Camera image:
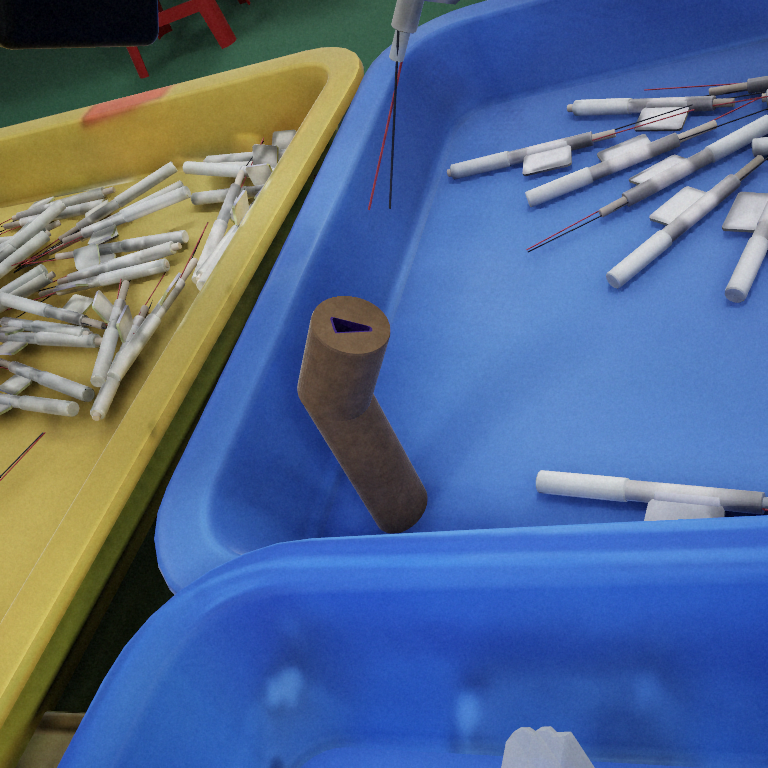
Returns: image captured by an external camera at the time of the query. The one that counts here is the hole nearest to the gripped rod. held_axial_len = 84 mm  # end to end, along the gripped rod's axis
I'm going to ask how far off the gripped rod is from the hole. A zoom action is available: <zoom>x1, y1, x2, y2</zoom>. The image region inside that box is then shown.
<zoom>200, 20, 550, 370</zoom>
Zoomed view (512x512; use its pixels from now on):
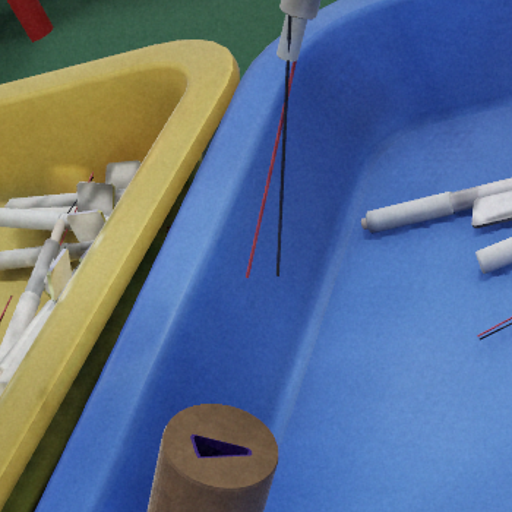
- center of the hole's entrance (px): (221,444)
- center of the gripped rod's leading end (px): (261,278)
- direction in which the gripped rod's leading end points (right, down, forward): [-0.23, 0.79, 0.57]
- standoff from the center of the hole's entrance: 27 mm
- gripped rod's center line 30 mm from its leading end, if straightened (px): (315,61)
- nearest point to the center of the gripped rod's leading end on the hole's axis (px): (258,293)
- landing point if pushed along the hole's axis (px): (224,429)
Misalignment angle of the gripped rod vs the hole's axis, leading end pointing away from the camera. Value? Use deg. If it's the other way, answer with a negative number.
-13
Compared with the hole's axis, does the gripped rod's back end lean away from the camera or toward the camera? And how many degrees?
away, 13°
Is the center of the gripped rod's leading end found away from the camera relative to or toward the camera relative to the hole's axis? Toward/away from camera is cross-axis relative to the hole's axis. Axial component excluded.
away
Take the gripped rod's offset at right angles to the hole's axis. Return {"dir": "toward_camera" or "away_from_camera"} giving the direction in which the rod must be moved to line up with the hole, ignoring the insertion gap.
{"dir": "toward_camera"}
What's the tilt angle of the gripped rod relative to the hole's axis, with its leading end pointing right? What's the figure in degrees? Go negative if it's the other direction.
-1
